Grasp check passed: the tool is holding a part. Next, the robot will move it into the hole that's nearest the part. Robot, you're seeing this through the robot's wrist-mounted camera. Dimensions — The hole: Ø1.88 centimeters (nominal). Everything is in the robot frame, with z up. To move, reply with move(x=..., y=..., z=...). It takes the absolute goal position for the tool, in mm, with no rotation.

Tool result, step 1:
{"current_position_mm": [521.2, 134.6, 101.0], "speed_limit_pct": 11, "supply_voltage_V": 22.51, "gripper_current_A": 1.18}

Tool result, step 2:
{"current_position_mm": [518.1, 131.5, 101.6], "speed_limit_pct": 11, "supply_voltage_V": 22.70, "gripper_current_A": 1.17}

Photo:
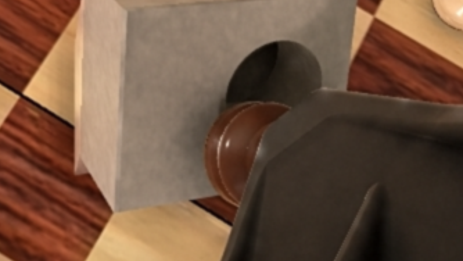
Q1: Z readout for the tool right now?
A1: 101.6 mm
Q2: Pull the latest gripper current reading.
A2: 1.17 A
